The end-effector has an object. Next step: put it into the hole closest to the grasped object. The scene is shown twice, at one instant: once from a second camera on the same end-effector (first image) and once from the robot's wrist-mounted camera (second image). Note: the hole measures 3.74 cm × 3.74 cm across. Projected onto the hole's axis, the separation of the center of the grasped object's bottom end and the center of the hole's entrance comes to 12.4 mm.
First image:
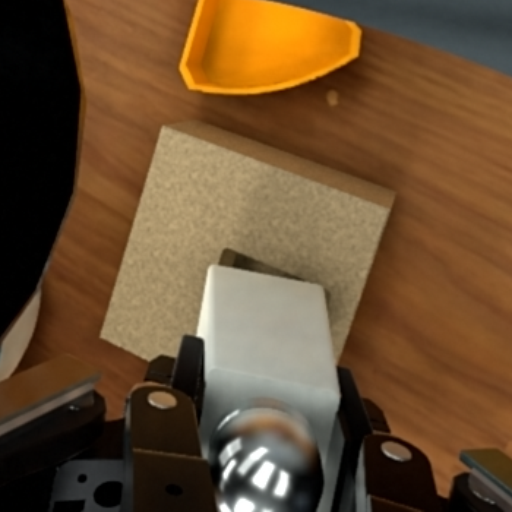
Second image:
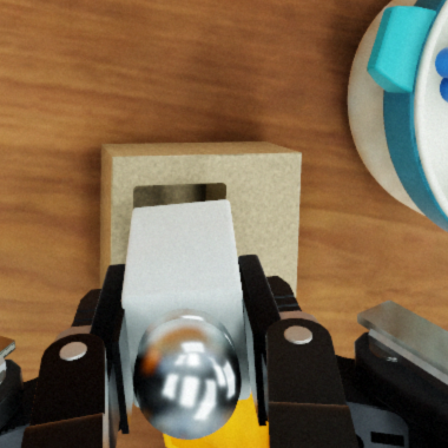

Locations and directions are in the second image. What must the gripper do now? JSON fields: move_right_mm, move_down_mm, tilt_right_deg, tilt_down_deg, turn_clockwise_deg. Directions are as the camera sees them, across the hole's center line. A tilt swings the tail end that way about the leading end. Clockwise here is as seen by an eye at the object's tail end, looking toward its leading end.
{"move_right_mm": 1.5, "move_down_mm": -2.6, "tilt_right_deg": 16, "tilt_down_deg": -2, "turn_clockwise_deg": 7}
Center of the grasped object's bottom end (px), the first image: (256, 329)
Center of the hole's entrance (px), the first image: (259, 321)
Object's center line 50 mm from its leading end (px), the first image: (261, 416)
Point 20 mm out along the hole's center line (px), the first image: (242, 343)
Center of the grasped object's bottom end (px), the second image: (185, 249)
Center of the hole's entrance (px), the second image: (180, 231)
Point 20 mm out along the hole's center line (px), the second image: (195, 249)
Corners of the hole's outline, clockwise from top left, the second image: (133, 185), (226, 182), (224, 274), (131, 282)
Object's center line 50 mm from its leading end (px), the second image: (186, 324)
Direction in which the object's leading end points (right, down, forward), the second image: [0.03, -0.11, 0.99]
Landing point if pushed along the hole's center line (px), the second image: (176, 238)
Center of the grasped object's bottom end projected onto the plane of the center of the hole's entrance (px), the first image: (265, 315)
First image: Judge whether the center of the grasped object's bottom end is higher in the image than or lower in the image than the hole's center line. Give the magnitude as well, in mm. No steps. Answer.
Higher, 2 mm
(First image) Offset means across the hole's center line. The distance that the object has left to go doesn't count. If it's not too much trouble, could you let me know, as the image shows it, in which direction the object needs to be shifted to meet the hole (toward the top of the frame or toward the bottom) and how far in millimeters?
Toward the bottom of the frame, 2 mm
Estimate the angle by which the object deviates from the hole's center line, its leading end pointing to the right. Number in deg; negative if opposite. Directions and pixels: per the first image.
-16
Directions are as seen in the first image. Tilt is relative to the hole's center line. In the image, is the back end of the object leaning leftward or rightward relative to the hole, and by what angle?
Rightward, 16°
